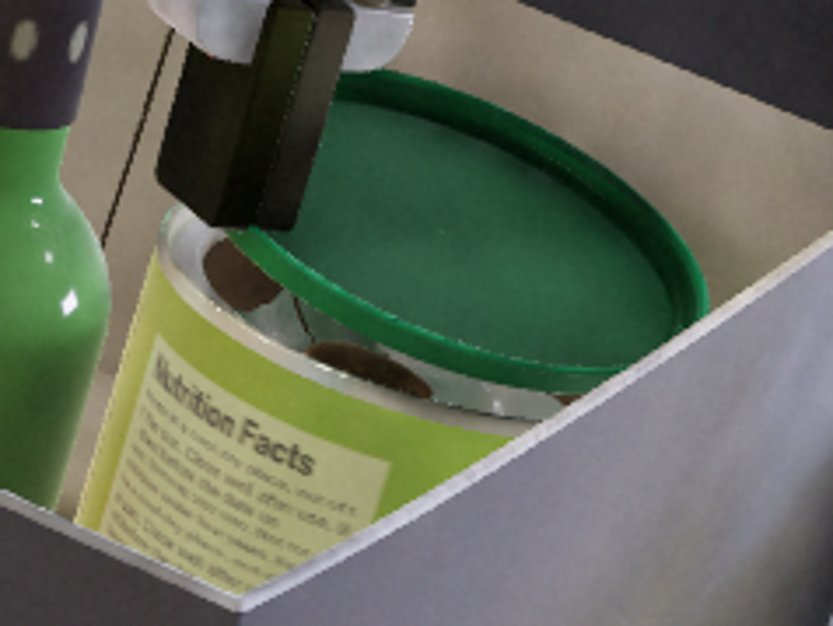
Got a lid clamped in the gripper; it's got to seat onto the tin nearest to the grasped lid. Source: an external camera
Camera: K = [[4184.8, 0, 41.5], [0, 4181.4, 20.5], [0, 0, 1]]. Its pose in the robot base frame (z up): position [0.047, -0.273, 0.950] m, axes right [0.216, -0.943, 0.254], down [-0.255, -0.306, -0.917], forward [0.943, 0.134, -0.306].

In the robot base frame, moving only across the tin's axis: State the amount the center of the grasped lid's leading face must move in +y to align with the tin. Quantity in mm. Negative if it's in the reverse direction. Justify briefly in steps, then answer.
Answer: Move right ≈ 0.4 mm, along [0.03, -1.00, 0.00]
Move away from the camera ≈ -1.1 mm, along [1.00, 0.03, 0.00]
y: 0.4 × -1.0 + -1.1 × 0.03 = -0.4 mm
Final answer: -0.4
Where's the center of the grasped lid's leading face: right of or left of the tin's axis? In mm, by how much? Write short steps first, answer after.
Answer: Lower end at [438, 238], tin at [421, 297]
Gap along the axis ≈ 10.0 mm
Pushed straight on, it lands at [420, 294]
Its miss has a component of 2.3 px left
Scale that way ≈ 6.31 px/mm
Offset = 2.3 / 6.31 = 0.4 mm
Final answer: Left, 0.4 mm
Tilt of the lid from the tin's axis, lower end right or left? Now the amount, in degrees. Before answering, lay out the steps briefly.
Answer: Lower end at [438, 238]
10 mm back along its center line: [461, 186]
If it were straight, that would be at [456, 181]
The difference has a component of 6.5 px right
At about 6.37 px/mm, that's 6.5 / 6.37 = 1.0 mm
Its rear end leans asin(1.0 / 10) = 6° that way, so its lower end points left
Final answer: Left, 6 deg
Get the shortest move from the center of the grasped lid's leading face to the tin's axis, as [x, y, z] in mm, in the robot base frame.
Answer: [-1.1, -0.4, 0.0]
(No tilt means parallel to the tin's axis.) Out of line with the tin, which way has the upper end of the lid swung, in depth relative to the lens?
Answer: Toward the lens
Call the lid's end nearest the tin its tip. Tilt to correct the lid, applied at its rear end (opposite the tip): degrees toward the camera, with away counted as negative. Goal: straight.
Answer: -7°
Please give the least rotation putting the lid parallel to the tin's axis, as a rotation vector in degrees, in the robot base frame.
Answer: [-6, 7, 0]
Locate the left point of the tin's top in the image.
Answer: [162, 215]
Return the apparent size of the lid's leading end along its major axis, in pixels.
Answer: 539 px
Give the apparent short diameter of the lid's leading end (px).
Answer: 233 px
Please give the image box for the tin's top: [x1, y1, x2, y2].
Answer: [161, 182, 685, 425]
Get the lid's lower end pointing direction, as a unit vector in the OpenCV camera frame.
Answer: [-0.32, 0.84, 0.43]
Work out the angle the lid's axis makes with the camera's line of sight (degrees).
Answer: 64 deg
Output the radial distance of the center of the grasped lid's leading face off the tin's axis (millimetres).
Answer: 1.2 mm
